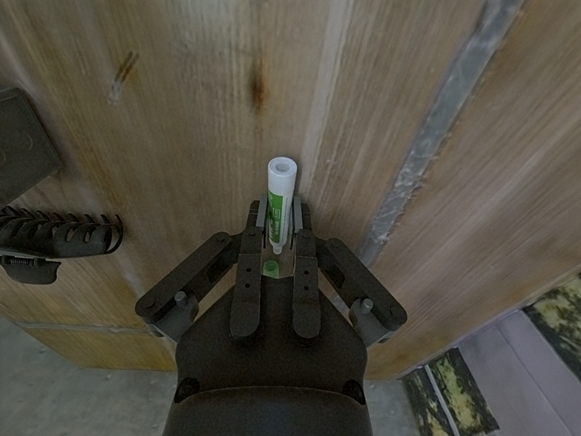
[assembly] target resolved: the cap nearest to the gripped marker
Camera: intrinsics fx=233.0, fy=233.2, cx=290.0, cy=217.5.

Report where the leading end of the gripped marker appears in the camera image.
[276, 254]
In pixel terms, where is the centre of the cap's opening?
[271, 265]
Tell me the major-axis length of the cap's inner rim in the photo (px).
13
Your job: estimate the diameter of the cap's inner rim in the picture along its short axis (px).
10
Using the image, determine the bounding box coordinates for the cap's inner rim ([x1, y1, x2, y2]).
[264, 260, 277, 271]
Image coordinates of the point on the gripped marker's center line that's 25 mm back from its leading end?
[276, 241]
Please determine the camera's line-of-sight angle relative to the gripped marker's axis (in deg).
28
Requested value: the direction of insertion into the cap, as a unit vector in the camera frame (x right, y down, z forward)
[-0.05, 0.74, 0.68]
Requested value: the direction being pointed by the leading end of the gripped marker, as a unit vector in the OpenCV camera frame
[-0.08, 0.59, 0.80]
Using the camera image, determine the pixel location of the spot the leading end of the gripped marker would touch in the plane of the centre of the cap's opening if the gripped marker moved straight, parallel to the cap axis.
[276, 262]
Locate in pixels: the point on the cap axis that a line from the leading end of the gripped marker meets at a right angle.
[270, 257]
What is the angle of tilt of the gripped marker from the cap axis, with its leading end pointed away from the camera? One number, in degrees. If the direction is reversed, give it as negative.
11
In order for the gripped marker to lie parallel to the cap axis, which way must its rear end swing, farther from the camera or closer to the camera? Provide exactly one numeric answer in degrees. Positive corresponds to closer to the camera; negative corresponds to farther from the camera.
-11
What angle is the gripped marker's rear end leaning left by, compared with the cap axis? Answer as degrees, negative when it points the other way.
-1
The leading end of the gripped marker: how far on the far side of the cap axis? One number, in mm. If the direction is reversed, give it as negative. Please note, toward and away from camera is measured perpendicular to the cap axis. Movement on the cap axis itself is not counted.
4.4
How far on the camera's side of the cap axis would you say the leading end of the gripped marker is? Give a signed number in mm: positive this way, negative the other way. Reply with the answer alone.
-4.4
